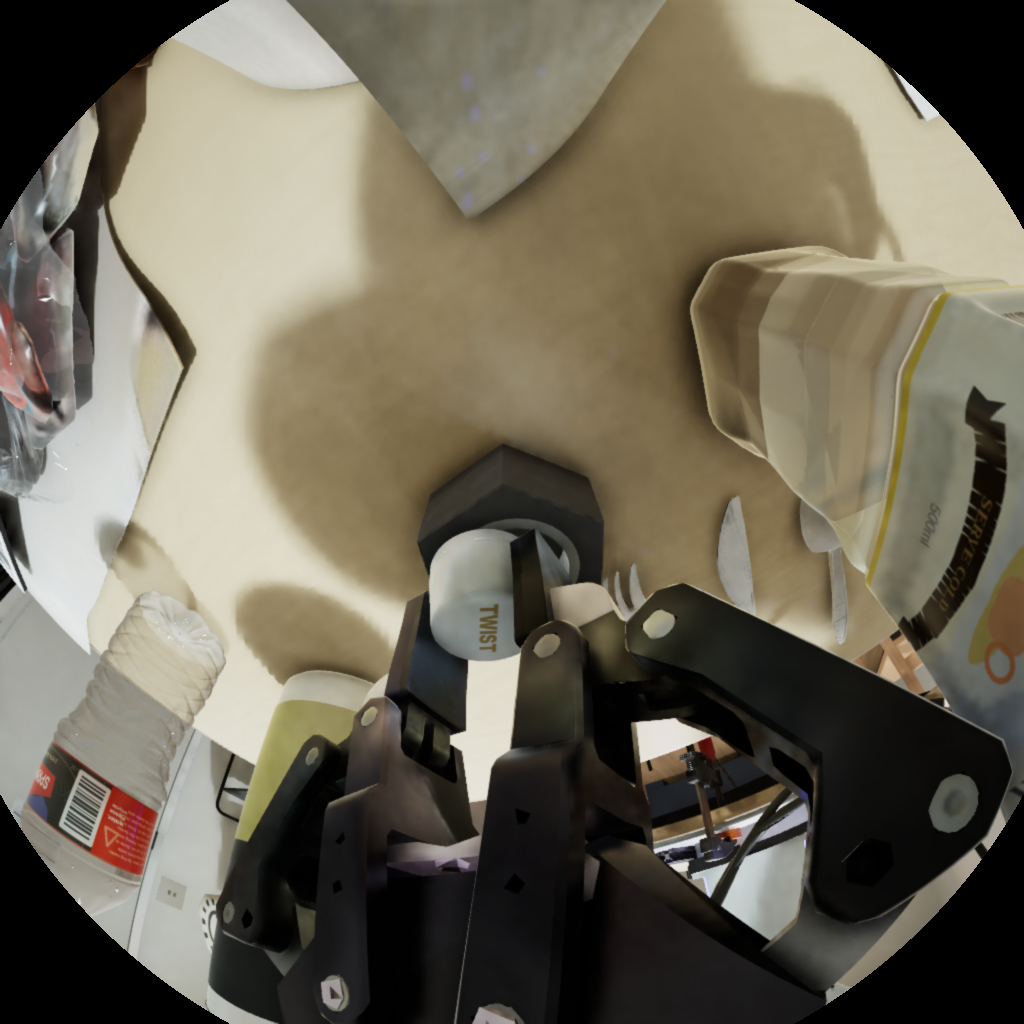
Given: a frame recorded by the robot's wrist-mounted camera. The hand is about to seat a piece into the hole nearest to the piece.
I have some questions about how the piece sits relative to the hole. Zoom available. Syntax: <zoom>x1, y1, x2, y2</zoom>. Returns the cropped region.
<zoom>310, 420, 610, 720</zoom>
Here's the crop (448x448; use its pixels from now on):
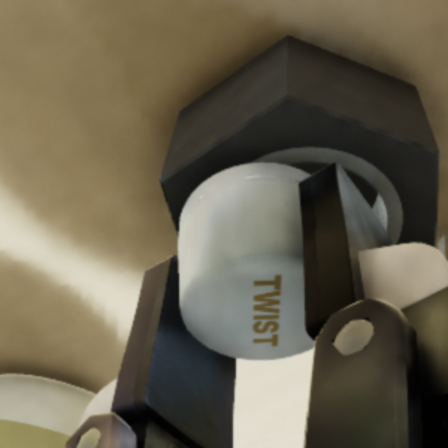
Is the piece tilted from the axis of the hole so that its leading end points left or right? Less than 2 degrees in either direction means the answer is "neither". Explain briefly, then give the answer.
Leading end at [259, 228]
20 mm back along its center line: [265, 307]
If it were straight, that would be at [255, 306]
The difference has a component of 10.2 px right
At about 5.87 px/mm, that's 10.2 / 5.87 = 1.7 mm
Its rear end leans asin(1.7 / 20) = 5° that way, so its leading end points left
So: left
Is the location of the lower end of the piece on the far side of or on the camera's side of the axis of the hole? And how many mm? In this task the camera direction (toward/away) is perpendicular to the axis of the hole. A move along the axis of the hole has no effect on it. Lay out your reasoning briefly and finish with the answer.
Leading end at [259, 228], hole at [306, 229]
Gap along the axis ≈ 2.0 mm
Pushed straight in, it lands at [259, 221]
Its miss has a component of 7.2 px towards the camera
Scale that way ≈ 3.75 px/mm
Offset = 7.2 / 3.75 = 1.9 mm
So: camera's side, 1.9 mm
